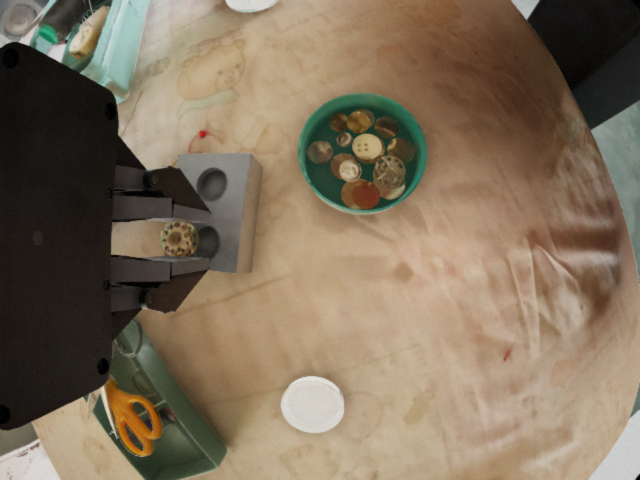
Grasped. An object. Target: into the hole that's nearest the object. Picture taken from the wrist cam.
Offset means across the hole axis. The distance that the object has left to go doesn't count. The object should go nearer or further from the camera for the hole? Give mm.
Nearer, 5 mm.

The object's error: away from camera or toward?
Away from the camera.

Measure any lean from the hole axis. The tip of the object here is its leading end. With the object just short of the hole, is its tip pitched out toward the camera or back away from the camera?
Back away from the camera

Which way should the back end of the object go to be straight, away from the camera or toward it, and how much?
Away from the camera, 9.1 degrees.

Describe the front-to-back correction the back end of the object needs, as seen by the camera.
Leaning away from the camera
